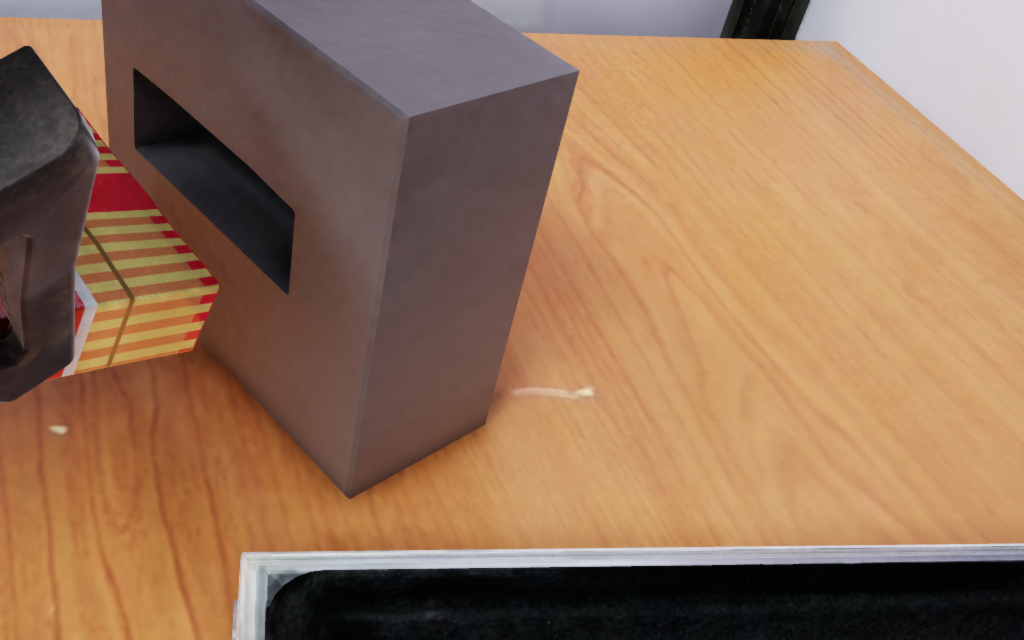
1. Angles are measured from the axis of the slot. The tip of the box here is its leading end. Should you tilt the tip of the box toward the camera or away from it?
toward
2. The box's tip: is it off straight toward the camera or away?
Away, by 11°.
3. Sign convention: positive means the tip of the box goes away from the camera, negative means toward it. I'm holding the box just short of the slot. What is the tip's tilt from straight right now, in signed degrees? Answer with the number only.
11
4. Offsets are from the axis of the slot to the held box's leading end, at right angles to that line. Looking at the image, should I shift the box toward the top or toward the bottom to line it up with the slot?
Shift it toward the top of the image.
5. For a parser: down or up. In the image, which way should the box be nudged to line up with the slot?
up
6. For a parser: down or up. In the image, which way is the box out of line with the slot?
down
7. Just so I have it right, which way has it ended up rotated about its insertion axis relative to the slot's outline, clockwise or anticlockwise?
Clockwise
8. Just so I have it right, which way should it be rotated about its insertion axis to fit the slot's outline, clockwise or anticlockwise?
Anticlockwise
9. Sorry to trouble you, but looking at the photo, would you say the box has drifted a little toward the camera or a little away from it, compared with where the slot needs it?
away
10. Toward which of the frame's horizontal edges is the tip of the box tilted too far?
Toward the bottom edge
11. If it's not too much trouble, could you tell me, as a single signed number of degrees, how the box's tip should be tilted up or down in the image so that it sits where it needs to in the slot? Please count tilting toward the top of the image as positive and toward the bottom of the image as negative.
+10°
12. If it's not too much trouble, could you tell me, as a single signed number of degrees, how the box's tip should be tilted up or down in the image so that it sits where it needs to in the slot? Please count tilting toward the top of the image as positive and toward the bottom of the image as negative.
+10°
